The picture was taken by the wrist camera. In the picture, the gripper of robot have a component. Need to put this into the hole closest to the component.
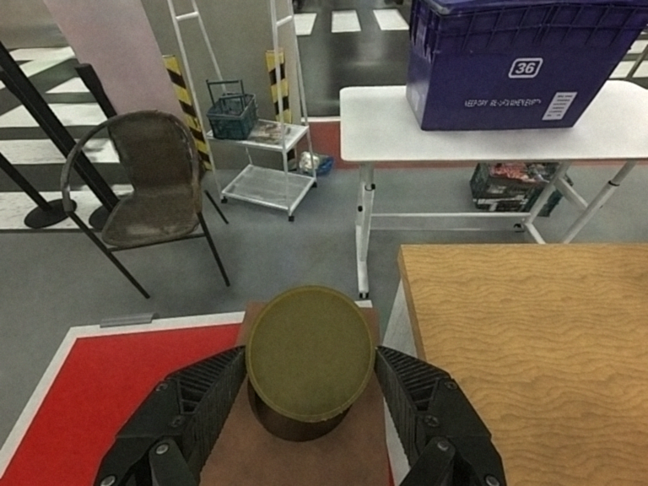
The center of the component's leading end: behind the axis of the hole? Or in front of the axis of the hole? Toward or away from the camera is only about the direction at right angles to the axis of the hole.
Behind

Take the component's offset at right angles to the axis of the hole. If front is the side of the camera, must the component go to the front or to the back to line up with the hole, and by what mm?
To the front, 7 mm.

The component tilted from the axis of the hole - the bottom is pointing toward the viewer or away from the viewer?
Away

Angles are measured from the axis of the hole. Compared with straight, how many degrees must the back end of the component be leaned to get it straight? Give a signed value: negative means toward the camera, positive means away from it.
+10°
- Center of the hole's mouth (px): [302, 376]
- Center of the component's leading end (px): [313, 358]
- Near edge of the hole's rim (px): [314, 439]
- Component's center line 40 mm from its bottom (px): [310, 344]
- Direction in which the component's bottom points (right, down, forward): [0.00, 0.55, 0.83]
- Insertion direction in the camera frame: [0.03, 0.68, 0.73]
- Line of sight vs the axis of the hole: 19°
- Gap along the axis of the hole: 8 mm
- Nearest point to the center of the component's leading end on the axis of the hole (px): [301, 372]
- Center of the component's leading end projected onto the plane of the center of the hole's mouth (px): [313, 362]
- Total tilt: 10°
